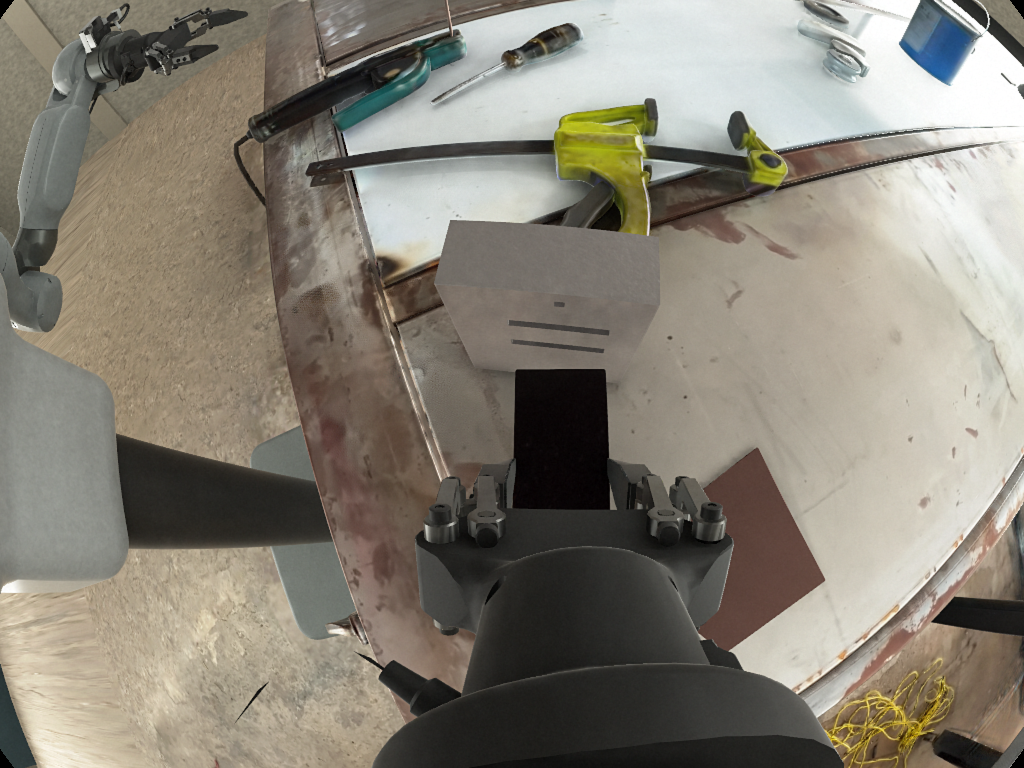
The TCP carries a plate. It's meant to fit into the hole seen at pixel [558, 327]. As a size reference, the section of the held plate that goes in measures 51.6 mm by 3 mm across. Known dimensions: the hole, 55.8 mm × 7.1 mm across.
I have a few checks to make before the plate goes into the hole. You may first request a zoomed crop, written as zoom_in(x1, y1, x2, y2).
zoom_in(370, 270, 660, 560)
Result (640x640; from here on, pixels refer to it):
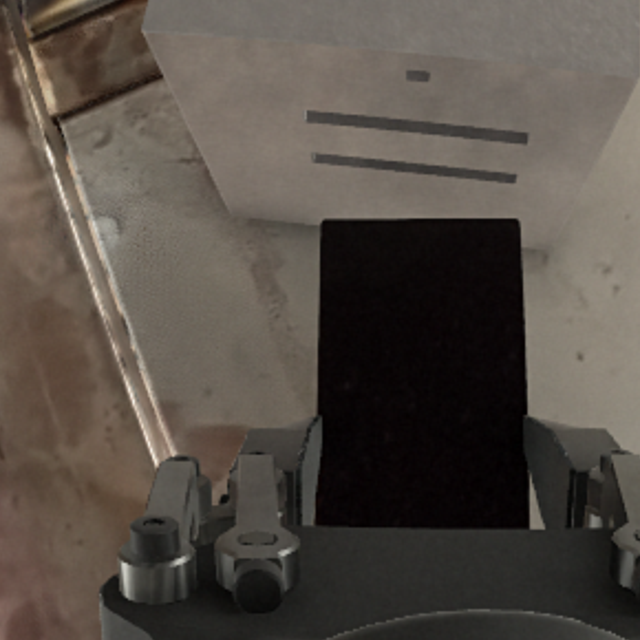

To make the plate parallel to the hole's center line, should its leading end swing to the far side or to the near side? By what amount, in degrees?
Near side, 1 degree

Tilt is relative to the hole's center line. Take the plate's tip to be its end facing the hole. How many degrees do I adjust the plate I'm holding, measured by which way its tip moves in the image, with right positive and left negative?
7°

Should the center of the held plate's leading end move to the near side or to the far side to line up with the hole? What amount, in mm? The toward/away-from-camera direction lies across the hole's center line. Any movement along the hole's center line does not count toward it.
Near side, 21.2 mm

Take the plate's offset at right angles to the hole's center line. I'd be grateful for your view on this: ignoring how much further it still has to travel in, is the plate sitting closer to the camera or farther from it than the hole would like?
farther

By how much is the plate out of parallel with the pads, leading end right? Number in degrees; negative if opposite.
0

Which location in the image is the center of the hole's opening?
(415, 126)

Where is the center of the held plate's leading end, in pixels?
(420, 220)

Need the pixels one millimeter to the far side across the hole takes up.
1.7

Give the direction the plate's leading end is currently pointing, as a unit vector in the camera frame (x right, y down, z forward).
[0.02, -0.95, 0.31]

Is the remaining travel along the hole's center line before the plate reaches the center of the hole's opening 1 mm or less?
No

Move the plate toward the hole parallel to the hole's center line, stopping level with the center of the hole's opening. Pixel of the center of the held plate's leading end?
(426, 161)

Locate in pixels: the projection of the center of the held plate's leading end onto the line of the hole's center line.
(408, 189)
